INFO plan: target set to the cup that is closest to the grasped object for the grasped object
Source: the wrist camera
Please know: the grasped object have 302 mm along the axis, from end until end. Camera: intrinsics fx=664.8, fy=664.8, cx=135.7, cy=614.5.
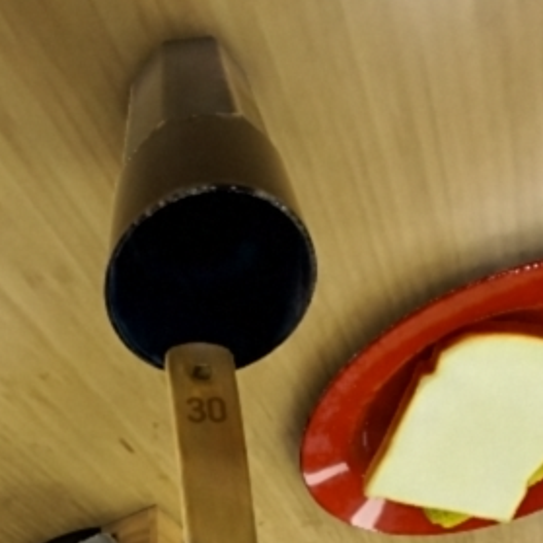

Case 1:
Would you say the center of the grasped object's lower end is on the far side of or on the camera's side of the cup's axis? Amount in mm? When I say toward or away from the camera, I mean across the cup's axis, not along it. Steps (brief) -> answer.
Leading end at (196, 350), cup at (209, 294)
Gap along the axis ≈ 16.6 mm
Pushed straight in, it lands at (193, 319)
Its miss has a component of 22.3 px away from the camera
Scale that way ≈ 2.32 px/mm
Offset = 22.3 / 2.32 = 9.6 mm
Answer: far side, 9.6 mm
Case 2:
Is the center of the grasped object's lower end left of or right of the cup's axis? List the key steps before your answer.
Leading end at (196, 350), cup at (209, 294)
Gap along the axis ≈ 16.6 mm
Pushed straight in, it lands at (193, 319)
Its miss has a component of 18.3 px left
Scale that way ≈ 2.72 px/mm
Offset = 18.3 / 2.72 = 6.7 mm
Answer: left
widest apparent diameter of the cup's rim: 207 px
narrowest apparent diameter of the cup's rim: 176 px
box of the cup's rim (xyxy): [109, 191, 312, 373]
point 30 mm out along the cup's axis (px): (215, 352)
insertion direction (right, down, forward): [-0.02, -0.89, 0.46]
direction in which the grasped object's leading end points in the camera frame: [-0.04, -0.89, 0.46]
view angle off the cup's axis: 37 deg
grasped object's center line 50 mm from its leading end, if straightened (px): (205, 456)
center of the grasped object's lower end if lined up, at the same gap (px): (212, 326)
